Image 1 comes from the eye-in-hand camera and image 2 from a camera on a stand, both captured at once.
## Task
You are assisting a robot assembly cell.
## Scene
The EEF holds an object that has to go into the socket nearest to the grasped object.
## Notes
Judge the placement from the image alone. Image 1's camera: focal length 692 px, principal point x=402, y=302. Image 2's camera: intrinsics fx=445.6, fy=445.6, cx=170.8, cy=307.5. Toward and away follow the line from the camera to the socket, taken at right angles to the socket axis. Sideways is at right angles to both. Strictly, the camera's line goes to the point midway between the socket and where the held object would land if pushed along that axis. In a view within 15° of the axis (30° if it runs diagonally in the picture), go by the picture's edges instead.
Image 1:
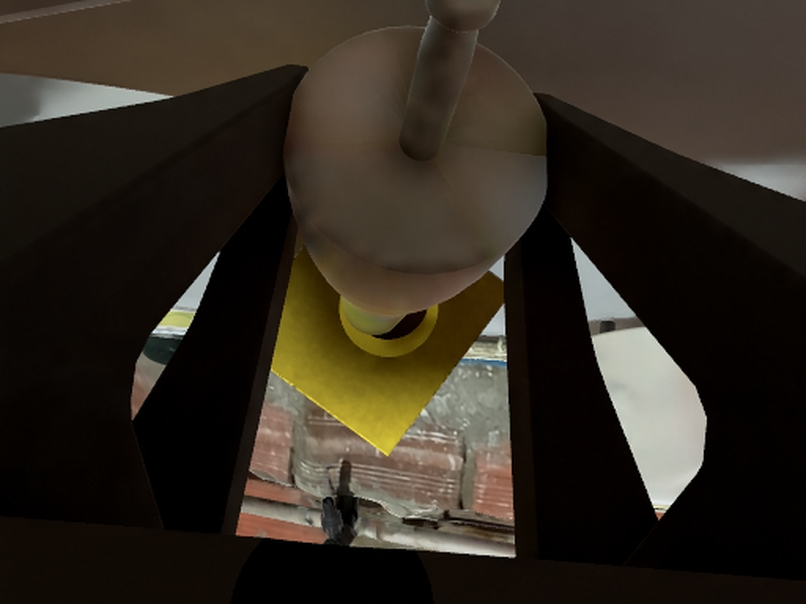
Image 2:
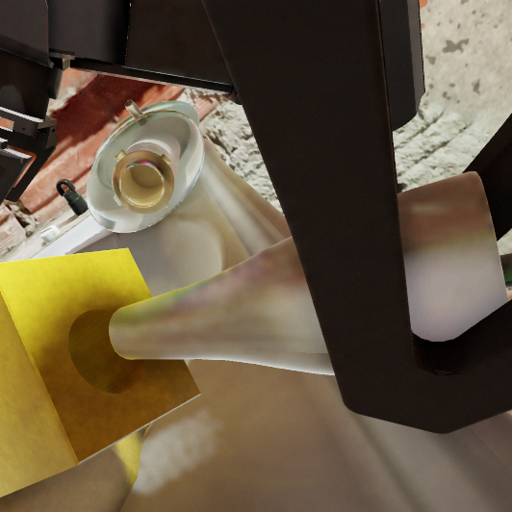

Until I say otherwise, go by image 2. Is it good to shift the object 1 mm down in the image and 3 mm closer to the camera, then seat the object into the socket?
No. Tilt the object's back end 19 degrees up in the image and 3 degrees closer to the camera, pivoting on its leading end. Then make that move, and push it straight in.
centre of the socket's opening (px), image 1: x=388, y=307
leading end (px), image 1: x=373, y=307
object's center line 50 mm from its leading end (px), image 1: x=400, y=211
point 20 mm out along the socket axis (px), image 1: x=389, y=315
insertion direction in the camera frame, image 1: [-0.02, -0.06, 1.00]
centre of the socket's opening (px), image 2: x=108, y=350
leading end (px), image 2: x=125, y=333
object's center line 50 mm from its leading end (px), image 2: x=353, y=296
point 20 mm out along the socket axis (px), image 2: x=163, y=312
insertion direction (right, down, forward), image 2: [-0.64, 0.43, 0.63]
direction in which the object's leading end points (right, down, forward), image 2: [-0.82, 0.16, 0.56]
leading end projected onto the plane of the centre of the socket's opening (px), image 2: x=114, y=341
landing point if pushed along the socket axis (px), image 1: x=373, y=305
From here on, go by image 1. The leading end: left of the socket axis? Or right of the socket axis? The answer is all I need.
left
